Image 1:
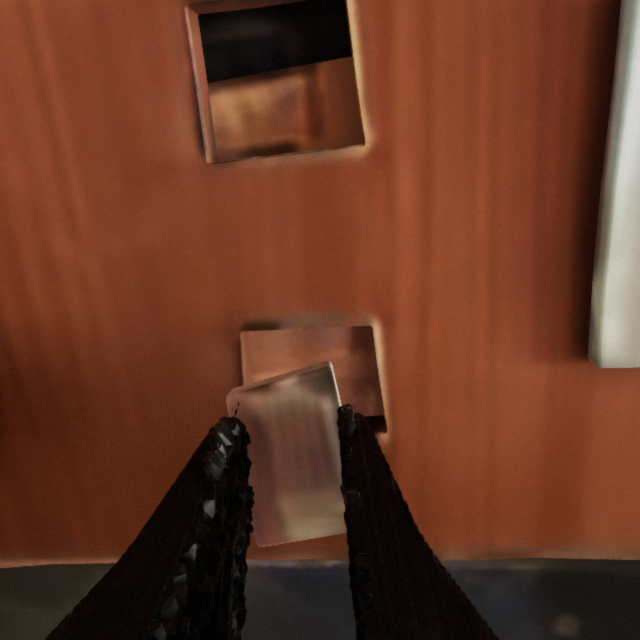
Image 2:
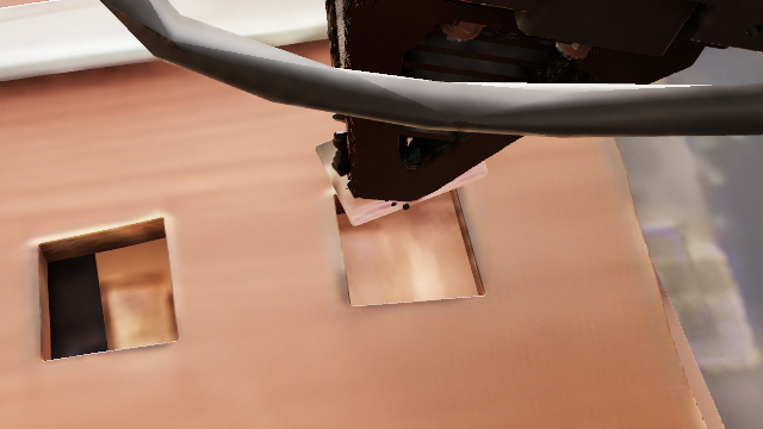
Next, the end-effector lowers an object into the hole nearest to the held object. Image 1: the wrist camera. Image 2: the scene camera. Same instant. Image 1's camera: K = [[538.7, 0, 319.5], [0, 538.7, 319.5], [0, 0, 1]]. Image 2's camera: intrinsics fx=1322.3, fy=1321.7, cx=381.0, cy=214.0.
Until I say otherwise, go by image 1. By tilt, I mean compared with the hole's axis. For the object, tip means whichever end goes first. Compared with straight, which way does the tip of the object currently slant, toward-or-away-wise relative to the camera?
Away from the camera
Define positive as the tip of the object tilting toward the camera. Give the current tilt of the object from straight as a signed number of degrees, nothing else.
-12
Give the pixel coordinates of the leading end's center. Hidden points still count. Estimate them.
(295, 449)
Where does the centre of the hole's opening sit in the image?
(309, 383)
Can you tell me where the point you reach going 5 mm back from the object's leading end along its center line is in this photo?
(293, 458)
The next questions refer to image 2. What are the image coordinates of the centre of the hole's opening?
(403, 240)
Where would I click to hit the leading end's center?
(404, 169)
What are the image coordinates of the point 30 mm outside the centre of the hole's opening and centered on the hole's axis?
(401, 164)
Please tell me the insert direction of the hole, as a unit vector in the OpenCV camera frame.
[0.03, 0.57, 0.82]
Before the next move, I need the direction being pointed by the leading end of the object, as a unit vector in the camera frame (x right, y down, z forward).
[0.24, 0.57, 0.78]
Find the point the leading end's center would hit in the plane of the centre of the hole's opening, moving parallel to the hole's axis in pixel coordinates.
(406, 241)
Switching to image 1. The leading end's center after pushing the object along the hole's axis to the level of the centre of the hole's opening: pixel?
(308, 386)
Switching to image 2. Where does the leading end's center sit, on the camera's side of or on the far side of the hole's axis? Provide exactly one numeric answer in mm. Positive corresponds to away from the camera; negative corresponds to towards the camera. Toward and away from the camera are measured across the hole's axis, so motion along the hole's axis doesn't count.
-0.1
